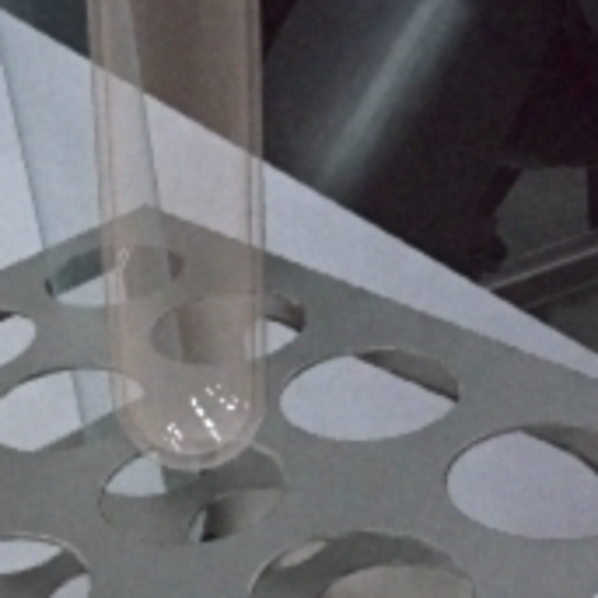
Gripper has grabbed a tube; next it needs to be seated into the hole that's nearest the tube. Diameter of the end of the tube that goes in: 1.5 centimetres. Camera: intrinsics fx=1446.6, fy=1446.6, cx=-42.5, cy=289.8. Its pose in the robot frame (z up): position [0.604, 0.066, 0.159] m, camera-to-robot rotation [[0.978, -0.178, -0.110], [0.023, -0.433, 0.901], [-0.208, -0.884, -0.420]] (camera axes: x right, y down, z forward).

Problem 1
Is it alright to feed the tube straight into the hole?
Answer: No. Swing the tube's top 6.4° left and 5.4° towards the camera, pivoting on its lower end. Then push it straight in.
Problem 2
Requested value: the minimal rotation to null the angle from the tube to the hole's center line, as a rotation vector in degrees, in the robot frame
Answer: [5, -7, 0]
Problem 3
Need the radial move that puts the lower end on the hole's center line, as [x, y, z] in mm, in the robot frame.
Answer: [-0.4, -0.5, 0.0]
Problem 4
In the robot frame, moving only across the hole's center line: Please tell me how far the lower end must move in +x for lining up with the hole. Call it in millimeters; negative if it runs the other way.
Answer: -0.4
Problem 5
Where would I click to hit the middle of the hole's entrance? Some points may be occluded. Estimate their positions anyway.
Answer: [191, 488]
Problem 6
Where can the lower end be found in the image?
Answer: [191, 462]
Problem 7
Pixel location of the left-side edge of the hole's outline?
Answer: [99, 501]
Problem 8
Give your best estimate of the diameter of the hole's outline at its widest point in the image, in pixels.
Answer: 185
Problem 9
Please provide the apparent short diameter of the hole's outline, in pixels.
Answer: 105
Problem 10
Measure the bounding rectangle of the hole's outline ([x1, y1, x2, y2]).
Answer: [100, 437, 285, 544]
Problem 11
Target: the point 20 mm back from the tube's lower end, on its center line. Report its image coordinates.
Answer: [183, 272]
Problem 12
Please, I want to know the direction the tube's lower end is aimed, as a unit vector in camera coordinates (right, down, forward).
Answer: [0.09, 0.93, 0.35]
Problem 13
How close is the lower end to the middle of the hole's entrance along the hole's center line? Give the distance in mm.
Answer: 2.7 mm
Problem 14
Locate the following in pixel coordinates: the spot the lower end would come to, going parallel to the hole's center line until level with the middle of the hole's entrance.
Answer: [195, 484]
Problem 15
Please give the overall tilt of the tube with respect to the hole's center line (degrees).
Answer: 8.4
